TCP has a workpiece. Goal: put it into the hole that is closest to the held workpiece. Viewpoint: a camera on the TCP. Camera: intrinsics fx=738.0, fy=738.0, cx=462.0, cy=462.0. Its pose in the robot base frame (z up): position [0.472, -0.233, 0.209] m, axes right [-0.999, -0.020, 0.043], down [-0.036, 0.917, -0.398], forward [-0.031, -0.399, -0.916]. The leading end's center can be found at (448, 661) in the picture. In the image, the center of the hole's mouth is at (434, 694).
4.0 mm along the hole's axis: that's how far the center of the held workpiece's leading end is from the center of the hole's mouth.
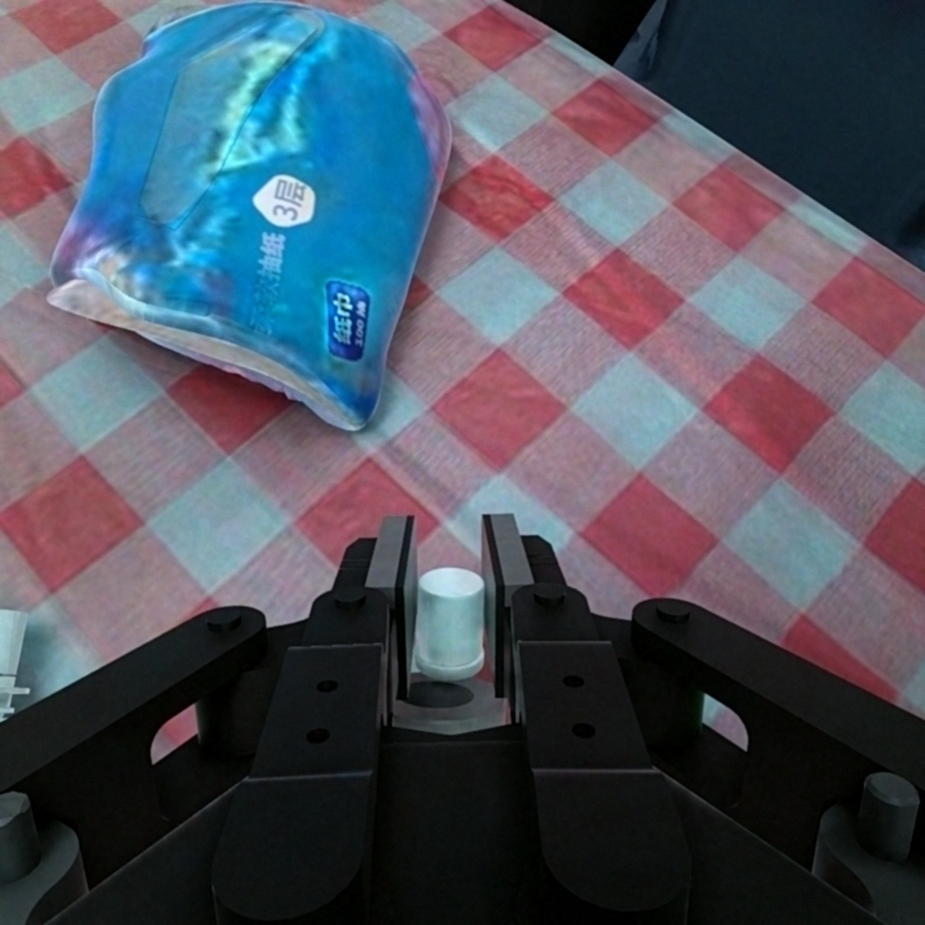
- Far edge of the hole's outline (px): (435, 681)
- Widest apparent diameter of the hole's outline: 79 px
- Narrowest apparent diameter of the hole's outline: 27 px
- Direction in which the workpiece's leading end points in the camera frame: [-0.03, 0.95, 0.30]
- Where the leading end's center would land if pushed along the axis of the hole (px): (448, 679)
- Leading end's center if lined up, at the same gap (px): (435, 674)

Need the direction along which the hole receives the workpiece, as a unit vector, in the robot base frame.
[0.01, 0.90, -0.43]

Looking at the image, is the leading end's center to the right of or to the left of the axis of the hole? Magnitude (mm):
Right, 2.6 mm

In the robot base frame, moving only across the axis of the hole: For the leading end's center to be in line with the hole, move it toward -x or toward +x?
+x

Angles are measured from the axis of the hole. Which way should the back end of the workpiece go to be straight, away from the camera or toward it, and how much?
Away from the camera, 15.6 degrees.

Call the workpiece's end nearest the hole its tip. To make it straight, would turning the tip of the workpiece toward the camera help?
Yes

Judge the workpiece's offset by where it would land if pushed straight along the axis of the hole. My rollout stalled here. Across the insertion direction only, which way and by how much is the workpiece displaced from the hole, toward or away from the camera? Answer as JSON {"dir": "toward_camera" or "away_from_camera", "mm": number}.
{"dir": "away_from_camera", "mm": 9.5}

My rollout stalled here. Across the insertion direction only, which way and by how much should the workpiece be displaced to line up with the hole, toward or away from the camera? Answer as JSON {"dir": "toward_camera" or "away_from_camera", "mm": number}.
{"dir": "toward_camera", "mm": 9.5}

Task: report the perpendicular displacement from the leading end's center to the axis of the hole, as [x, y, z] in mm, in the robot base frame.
[2.8, 4.0, 8.6]

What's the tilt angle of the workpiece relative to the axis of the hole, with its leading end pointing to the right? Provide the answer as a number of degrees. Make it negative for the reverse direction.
0.9

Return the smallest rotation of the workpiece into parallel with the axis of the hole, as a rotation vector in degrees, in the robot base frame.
[16, -1, -1]
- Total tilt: 15.6 degrees
